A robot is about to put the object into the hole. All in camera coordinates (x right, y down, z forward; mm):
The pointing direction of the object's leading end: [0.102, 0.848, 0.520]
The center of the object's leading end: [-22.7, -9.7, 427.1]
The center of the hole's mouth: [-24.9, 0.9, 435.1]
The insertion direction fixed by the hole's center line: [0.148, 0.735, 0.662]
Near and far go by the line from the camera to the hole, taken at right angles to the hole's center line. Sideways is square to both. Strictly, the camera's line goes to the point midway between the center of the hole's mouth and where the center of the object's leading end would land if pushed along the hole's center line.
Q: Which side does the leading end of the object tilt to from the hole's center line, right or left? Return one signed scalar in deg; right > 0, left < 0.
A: -5

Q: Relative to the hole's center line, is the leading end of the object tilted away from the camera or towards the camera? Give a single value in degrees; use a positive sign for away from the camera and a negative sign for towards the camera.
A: -10

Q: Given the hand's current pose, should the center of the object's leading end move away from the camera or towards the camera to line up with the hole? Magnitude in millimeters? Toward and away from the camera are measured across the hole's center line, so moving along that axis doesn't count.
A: 0.3 mm towards

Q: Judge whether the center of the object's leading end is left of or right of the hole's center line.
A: Right
